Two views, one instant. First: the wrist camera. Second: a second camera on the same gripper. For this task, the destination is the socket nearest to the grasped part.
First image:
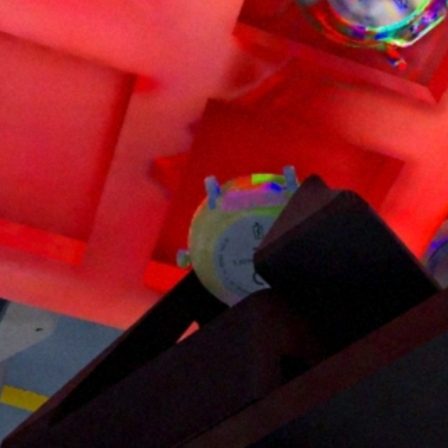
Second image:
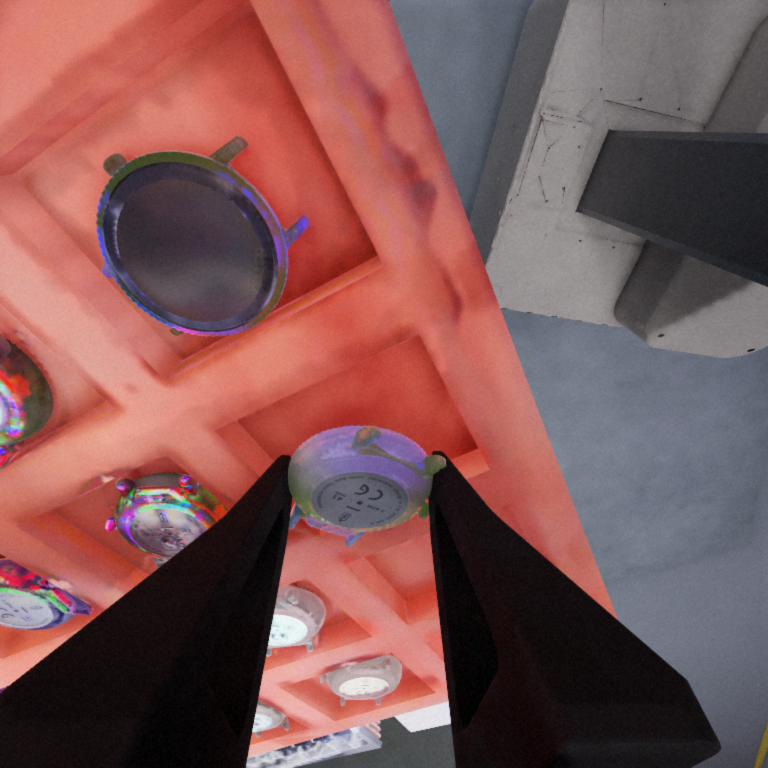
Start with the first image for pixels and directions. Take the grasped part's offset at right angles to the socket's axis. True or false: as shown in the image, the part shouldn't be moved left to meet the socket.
True
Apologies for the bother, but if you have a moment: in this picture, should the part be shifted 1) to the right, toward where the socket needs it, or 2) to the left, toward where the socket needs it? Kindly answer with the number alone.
1
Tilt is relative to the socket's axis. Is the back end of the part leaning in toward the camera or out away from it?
toward
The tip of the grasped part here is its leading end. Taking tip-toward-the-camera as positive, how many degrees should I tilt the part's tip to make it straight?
7 degrees
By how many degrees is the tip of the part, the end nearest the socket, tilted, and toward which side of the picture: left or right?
3° to the right
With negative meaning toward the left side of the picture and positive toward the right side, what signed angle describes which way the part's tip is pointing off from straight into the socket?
+3°
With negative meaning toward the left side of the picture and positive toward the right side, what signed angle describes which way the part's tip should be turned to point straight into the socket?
-3°
